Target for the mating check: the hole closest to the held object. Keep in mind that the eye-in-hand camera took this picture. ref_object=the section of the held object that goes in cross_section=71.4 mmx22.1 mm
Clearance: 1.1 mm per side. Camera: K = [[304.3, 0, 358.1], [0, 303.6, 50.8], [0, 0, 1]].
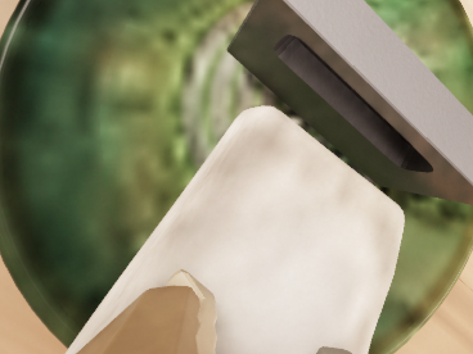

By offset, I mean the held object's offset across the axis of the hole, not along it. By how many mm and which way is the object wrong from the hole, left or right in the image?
4 mm right

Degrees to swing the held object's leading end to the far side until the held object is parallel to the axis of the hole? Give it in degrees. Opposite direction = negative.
-2

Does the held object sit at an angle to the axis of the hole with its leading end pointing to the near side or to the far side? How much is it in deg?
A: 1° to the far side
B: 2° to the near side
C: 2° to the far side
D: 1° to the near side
C

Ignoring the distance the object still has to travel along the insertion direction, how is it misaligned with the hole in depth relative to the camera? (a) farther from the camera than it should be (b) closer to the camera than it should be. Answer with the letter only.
a

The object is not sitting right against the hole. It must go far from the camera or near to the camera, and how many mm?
Near to the camera, by 5 mm.

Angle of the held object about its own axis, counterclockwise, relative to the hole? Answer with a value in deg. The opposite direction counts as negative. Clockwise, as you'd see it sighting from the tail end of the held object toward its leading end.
-8

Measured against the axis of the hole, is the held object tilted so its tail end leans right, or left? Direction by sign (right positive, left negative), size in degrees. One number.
6

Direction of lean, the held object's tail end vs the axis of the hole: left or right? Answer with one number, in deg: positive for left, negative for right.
-6
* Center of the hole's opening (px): (354, 110)
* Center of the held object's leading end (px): (334, 160)
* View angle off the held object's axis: 75°
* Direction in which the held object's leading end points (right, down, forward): [0.41, -0.72, 0.56]
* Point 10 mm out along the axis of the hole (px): (339, 133)
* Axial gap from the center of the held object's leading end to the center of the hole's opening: 17 mm
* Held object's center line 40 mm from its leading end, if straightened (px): (255, 284)
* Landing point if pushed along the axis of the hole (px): (360, 121)
